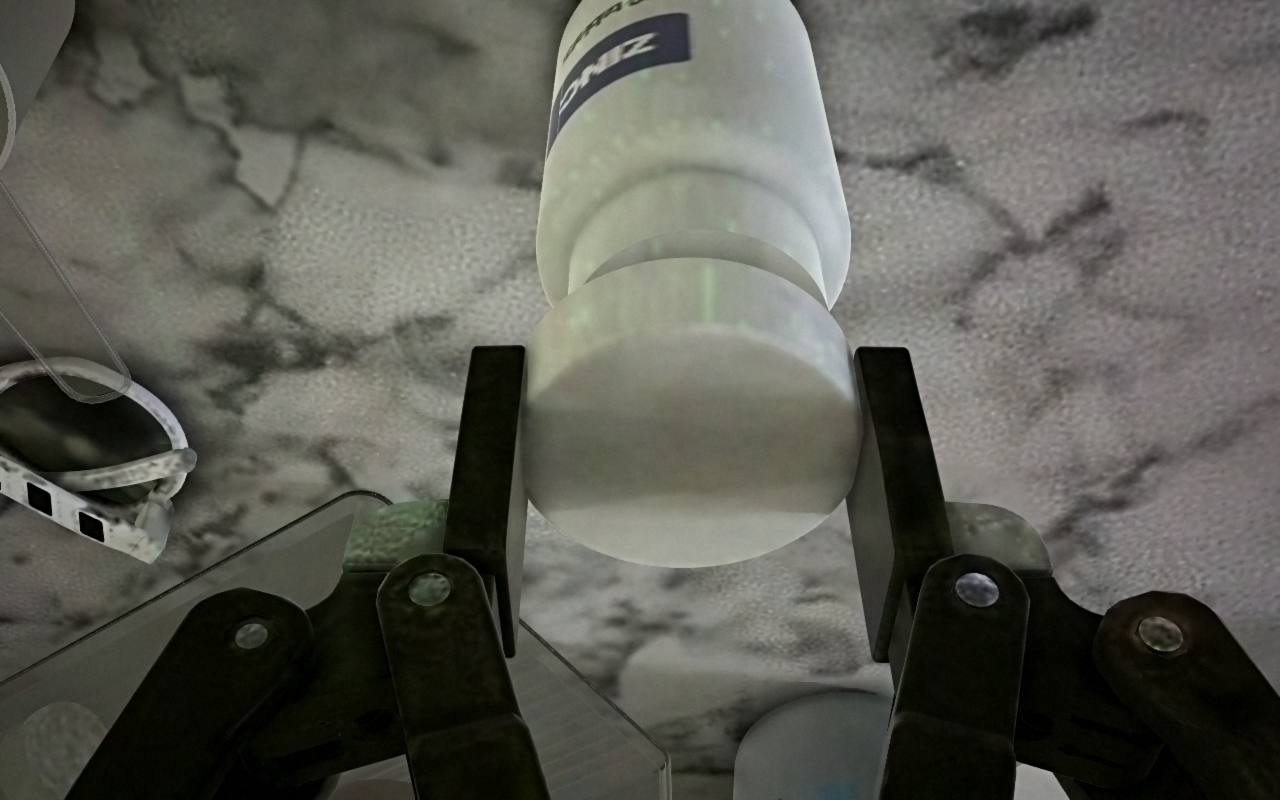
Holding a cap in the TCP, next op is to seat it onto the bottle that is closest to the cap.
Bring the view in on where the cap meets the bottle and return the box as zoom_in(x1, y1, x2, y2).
zoom_in(410, 0, 960, 550)
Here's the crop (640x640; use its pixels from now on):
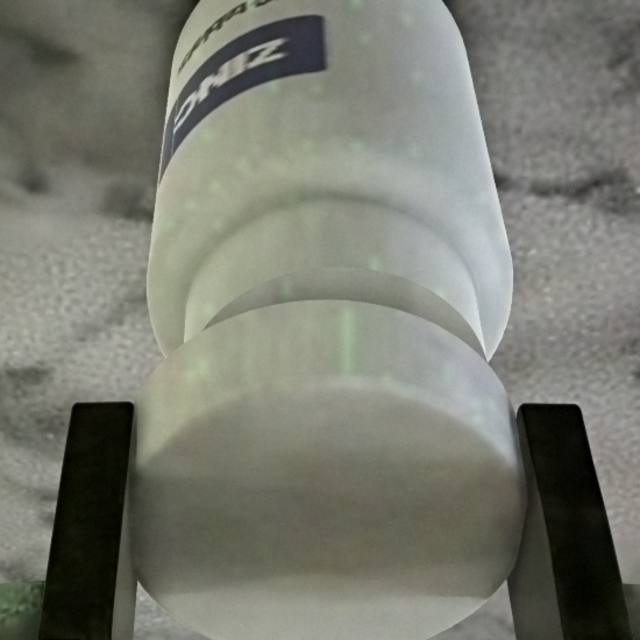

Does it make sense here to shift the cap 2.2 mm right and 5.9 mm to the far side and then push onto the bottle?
Not yet. Swing the cap's tail end 4 degrees to the near side, pivoting on its leading end. Then make that move, and slide it straight on.

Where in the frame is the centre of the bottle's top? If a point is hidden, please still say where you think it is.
x=335, y=398

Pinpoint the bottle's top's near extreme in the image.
x=329, y=266

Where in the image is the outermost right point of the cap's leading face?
x=517, y=443

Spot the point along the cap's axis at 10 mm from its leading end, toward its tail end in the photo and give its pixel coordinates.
x=323, y=513

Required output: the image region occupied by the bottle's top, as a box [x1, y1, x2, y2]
[181, 267, 491, 514]

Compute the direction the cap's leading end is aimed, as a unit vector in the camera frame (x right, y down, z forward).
[-0.01, -0.69, 0.72]

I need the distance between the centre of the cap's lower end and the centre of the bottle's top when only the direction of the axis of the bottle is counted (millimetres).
18.5 mm

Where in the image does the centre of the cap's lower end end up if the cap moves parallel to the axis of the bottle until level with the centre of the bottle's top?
x=316, y=363
